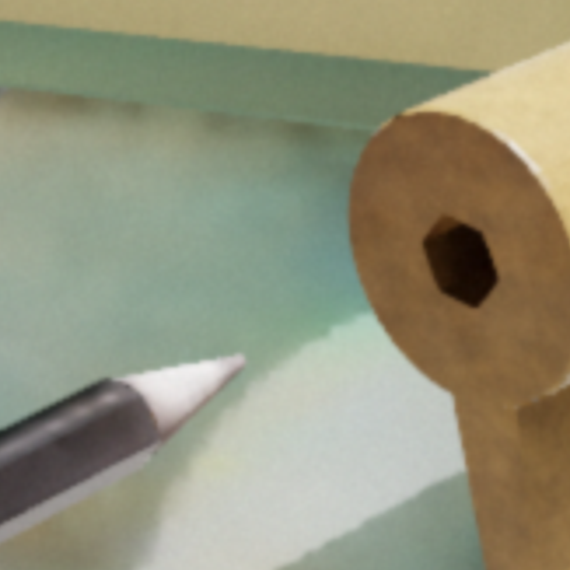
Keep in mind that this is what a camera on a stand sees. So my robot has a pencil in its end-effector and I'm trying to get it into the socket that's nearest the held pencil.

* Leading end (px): [242, 360]
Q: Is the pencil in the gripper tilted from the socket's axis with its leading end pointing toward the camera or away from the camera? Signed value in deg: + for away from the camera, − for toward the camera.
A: 2
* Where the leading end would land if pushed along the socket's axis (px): [469, 252]
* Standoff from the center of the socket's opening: 26 mm
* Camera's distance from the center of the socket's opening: 23.0 cm
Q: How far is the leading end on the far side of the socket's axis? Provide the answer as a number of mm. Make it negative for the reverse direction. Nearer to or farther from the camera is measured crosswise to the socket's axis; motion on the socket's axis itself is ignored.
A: -2
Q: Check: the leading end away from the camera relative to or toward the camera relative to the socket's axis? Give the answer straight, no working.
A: Toward
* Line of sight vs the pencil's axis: 51°
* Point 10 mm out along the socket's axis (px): [378, 299]
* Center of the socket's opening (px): [460, 260]
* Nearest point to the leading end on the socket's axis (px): [233, 368]
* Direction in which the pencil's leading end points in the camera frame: [0.70, -0.33, 0.63]
